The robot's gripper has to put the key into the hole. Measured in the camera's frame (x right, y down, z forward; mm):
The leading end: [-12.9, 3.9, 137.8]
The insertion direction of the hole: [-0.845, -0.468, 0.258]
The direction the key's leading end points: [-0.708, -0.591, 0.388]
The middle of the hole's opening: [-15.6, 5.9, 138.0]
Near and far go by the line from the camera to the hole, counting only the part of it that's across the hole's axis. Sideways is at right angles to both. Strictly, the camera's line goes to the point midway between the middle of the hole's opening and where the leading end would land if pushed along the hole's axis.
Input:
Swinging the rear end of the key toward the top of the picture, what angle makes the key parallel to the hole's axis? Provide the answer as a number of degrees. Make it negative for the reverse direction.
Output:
10.7

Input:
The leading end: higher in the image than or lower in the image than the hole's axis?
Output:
Higher

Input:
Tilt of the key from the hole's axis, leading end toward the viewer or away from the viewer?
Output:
Away
